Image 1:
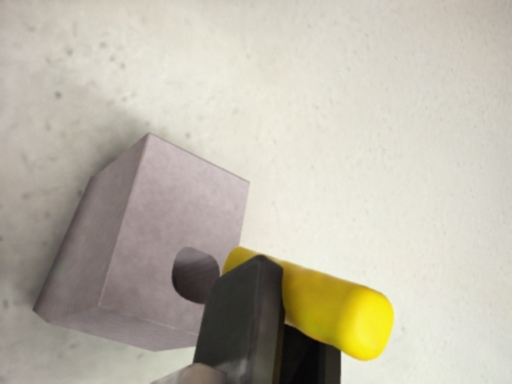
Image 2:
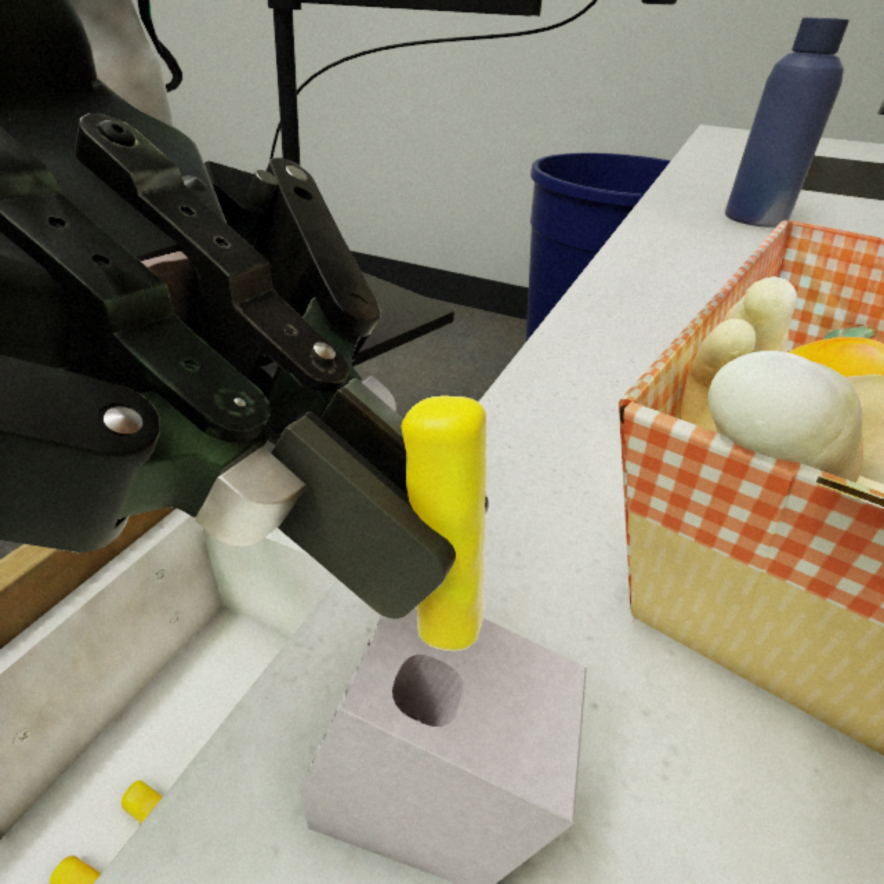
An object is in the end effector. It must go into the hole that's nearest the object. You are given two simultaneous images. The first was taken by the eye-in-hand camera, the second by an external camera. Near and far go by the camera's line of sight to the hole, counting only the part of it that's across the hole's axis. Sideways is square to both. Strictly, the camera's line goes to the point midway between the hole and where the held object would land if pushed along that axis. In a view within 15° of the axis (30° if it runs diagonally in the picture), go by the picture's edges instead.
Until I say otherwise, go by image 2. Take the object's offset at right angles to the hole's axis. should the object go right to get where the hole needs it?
yes
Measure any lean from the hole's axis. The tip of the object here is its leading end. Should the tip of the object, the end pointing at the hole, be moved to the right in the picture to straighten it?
No
